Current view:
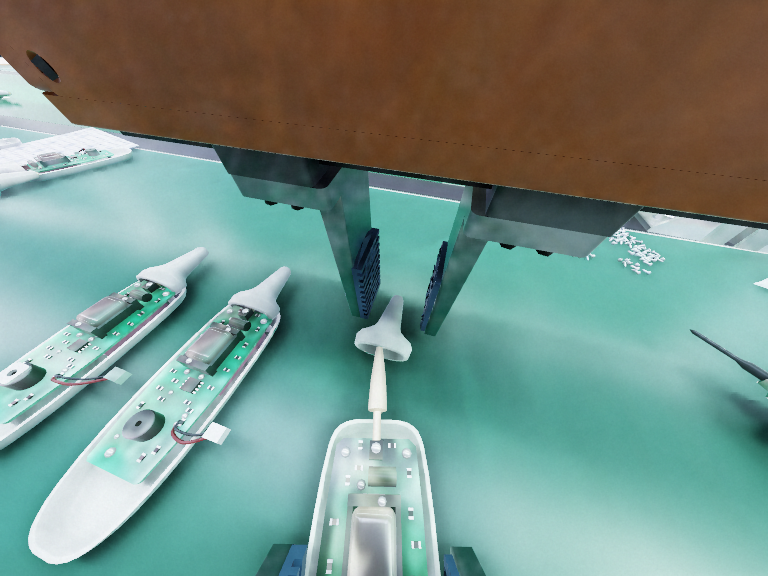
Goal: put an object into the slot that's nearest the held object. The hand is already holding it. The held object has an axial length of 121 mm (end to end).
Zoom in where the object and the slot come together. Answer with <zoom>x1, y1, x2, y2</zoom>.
<zoom>320, 320, 420, 420</zoom>
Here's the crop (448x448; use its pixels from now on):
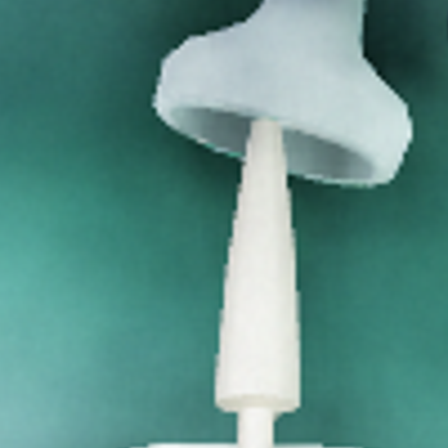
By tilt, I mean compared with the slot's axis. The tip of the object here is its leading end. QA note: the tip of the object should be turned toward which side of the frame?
Right
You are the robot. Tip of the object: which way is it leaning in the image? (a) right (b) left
b
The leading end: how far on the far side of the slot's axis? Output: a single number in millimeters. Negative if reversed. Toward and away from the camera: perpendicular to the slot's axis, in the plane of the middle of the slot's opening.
-6.8
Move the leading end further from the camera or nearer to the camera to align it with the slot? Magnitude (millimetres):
further, 6.8 mm
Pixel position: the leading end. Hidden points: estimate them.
(266, 125)
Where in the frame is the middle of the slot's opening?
(271, 142)
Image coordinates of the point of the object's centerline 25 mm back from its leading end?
(257, 411)
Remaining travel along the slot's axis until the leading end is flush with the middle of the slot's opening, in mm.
1.8 mm
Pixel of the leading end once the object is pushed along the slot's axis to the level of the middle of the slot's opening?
(271, 109)
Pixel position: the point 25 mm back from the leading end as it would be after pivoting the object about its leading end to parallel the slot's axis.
(174, 394)
